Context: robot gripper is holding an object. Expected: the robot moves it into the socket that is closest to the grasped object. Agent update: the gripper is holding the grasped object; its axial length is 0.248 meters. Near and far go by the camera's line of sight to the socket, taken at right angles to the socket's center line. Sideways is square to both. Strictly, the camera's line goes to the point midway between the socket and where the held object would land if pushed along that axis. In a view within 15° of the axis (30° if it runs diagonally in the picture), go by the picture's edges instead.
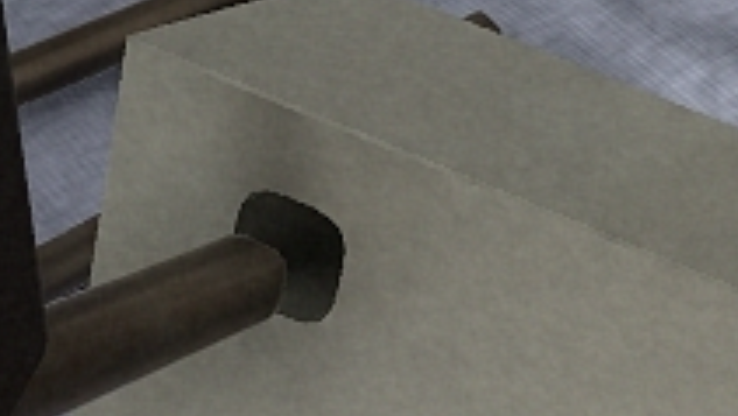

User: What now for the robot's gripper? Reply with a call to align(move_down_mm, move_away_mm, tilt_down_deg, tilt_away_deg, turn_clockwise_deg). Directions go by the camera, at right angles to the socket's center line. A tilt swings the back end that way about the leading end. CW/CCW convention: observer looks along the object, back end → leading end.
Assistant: align(-0.1, -2.6, 2, 3, 0)
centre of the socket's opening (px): [286, 257]
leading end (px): [254, 274]
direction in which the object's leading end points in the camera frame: [0.33, -0.29, 0.90]
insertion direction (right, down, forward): [0.35, -0.35, 0.87]
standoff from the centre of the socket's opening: 1 mm
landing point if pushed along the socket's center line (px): [263, 270]
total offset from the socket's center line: 3 mm
